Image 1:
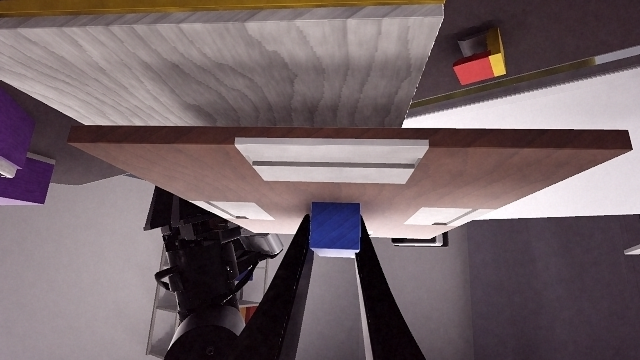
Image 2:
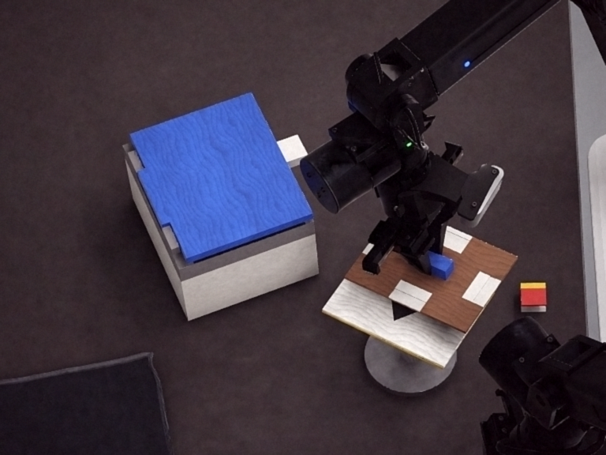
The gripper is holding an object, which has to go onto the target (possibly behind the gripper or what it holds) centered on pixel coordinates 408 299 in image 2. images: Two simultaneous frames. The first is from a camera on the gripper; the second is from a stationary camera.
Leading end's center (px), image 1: (337, 204)
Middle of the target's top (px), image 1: (257, 151)
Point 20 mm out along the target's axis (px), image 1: (252, 201)
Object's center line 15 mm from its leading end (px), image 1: (336, 243)
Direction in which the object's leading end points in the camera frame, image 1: [0.04, -0.96, 0.28]
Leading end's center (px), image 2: (431, 268)
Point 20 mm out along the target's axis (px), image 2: (408, 288)
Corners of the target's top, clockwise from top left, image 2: (375, 235), (495, 289), (444, 366), (321, 309)
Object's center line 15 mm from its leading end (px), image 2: (430, 260)
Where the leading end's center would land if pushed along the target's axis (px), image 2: (431, 279)
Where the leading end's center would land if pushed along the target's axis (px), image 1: (338, 159)
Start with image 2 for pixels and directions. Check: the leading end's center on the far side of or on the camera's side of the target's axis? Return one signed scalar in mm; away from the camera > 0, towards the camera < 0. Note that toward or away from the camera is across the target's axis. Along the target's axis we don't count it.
23.2
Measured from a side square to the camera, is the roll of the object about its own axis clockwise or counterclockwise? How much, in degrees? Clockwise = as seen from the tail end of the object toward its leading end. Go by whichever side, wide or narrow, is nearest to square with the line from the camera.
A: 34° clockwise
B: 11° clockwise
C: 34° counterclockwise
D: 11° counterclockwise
A
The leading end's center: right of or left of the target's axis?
Right
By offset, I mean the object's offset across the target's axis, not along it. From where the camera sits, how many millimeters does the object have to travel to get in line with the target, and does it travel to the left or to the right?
23.5 mm, to the left
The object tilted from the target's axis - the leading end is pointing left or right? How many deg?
Right, 1°
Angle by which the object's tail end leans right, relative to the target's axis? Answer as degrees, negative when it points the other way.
-1
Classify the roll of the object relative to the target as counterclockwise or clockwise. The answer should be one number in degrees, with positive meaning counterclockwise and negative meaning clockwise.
-1
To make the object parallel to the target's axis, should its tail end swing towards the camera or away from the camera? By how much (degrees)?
Towards, 1°
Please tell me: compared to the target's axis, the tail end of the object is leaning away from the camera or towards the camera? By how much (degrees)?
Away, 1°
